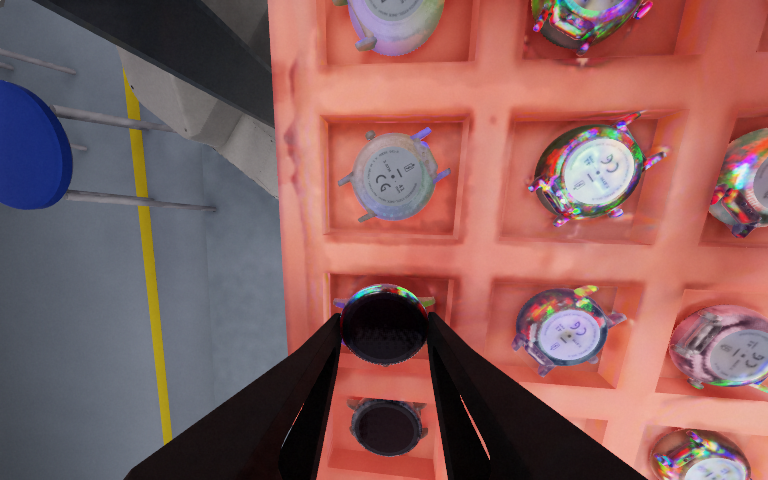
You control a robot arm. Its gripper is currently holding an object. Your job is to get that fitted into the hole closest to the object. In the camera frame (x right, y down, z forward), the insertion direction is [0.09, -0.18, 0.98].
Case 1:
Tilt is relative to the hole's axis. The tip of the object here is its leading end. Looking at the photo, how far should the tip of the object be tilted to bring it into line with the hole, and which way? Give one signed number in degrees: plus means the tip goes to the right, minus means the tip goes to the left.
4°
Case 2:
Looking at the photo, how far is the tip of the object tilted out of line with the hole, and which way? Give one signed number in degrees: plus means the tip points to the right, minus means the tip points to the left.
-4°
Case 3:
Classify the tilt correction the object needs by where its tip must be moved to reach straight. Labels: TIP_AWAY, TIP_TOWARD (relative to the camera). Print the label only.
TIP_AWAY
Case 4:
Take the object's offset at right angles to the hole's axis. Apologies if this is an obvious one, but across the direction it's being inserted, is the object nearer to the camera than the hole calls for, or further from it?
nearer
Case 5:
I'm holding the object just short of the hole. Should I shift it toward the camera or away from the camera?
I should shift it away from the camera.
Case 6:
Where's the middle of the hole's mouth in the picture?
(384, 325)
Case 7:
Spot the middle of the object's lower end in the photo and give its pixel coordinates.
(384, 316)
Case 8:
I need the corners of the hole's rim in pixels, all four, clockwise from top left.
(321, 272), (454, 279), (446, 376), (324, 365)
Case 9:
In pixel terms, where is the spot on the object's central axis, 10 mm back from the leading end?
(383, 328)
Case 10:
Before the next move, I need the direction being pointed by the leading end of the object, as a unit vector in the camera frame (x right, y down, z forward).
[0.03, -0.25, 0.97]
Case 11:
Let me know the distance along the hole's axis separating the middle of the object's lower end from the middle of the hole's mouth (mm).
3.2
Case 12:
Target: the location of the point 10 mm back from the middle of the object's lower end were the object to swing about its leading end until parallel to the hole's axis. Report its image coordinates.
(382, 327)
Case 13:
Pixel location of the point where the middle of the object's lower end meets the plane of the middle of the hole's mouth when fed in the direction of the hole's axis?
(385, 313)
